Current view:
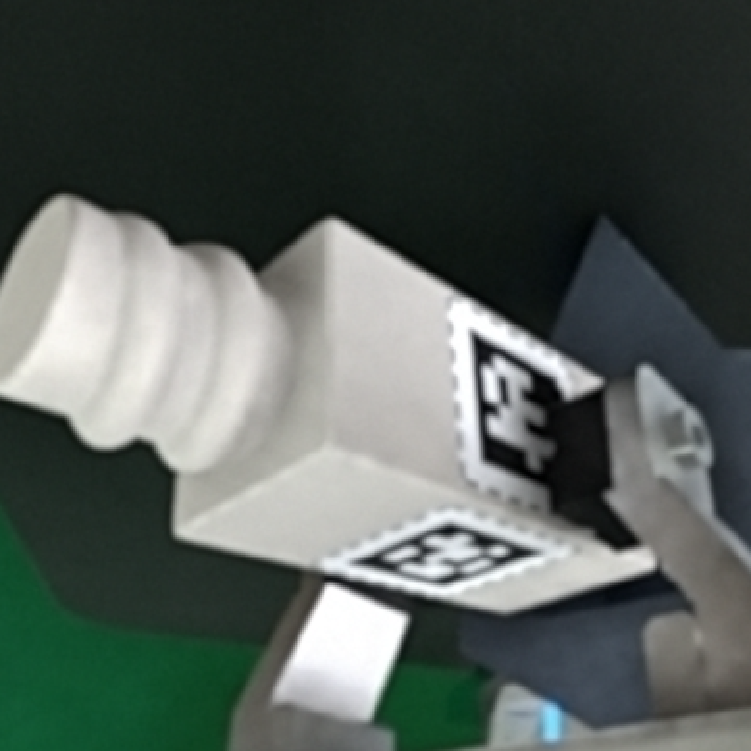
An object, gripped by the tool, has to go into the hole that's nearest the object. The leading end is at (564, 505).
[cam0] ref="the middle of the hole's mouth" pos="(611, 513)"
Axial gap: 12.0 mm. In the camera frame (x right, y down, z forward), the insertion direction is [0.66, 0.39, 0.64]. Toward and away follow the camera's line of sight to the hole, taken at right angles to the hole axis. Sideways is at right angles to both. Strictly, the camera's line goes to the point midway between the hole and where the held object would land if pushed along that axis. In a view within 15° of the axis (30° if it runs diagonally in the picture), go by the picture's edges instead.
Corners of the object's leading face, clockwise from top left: (488, 456), (626, 393), (658, 567), (504, 613)
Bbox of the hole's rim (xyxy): [532, 402, 710, 621]
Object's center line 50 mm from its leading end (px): (331, 413)
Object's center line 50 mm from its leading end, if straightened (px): (343, 363)
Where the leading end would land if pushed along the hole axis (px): (602, 530)
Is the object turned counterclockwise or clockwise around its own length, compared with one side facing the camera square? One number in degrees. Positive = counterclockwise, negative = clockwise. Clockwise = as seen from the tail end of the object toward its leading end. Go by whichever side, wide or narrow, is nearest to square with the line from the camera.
+36
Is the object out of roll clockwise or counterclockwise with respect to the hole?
Counterclockwise
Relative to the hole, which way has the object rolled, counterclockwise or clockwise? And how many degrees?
Counterclockwise, 3°
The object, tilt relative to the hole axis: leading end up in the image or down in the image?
Up
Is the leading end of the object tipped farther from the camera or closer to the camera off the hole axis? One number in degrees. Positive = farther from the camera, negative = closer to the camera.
+4
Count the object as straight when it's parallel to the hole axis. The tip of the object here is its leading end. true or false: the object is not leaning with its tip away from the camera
false
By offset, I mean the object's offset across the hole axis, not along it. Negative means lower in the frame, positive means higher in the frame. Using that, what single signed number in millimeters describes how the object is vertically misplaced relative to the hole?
-3.3 mm
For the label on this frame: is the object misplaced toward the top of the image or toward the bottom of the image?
Bottom
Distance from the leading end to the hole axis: 3.4 mm
